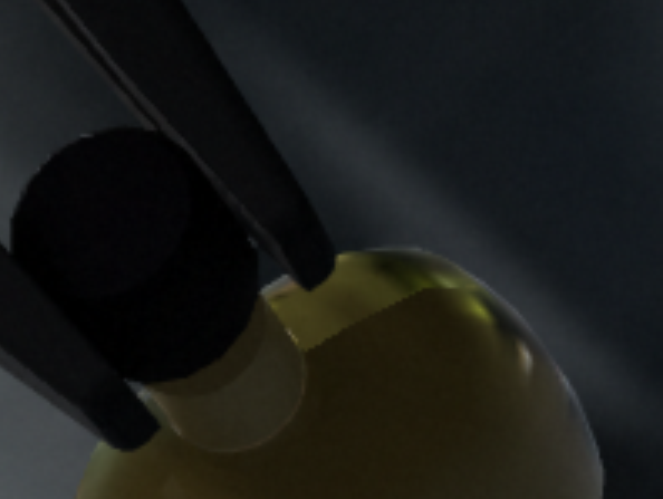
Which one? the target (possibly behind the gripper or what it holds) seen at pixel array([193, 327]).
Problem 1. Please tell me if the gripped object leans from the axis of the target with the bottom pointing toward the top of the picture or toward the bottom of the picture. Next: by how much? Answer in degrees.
1.8 deg down
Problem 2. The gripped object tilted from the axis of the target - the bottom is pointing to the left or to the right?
right
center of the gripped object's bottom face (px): [165, 293]
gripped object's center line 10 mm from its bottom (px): [121, 237]
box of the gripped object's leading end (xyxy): [70, 200, 261, 387]
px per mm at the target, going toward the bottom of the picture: 12.1
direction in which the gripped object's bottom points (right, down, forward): [0.35, 0.38, 0.86]
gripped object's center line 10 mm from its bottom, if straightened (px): [126, 240]
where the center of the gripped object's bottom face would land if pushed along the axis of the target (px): [191, 327]
